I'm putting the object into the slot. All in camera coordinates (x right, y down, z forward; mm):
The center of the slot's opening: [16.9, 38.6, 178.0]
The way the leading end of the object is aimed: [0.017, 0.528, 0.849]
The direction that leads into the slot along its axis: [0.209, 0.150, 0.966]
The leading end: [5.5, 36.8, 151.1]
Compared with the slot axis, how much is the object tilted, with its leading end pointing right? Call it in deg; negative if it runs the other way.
-10.1

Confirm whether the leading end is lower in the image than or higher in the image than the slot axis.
Lower

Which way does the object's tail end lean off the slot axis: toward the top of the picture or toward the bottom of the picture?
Up

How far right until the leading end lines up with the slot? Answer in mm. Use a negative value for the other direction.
5.6
